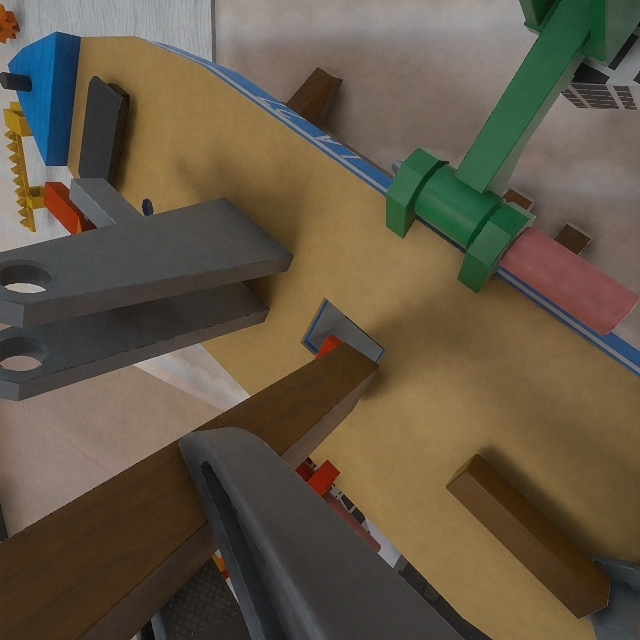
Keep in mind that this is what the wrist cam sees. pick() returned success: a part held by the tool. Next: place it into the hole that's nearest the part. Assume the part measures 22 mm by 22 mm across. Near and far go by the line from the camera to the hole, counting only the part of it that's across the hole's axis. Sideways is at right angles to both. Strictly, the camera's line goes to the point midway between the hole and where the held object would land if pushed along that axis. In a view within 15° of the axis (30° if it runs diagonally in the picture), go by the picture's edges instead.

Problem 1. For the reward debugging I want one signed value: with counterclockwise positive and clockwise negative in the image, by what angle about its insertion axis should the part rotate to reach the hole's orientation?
-5°
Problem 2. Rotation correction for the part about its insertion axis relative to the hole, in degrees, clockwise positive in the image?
+5
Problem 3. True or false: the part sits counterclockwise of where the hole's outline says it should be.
True.
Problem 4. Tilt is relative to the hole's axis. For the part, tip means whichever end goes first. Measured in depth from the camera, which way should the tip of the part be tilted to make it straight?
Toward the camera
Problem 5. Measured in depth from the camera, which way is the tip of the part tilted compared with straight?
Away from the camera
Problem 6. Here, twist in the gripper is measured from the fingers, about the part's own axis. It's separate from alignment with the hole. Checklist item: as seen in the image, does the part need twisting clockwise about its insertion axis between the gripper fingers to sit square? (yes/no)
Yes
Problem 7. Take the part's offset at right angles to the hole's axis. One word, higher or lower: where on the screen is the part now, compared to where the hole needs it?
lower
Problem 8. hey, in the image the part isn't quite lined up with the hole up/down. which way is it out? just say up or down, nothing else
down
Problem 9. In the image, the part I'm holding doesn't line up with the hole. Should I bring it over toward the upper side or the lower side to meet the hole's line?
upper
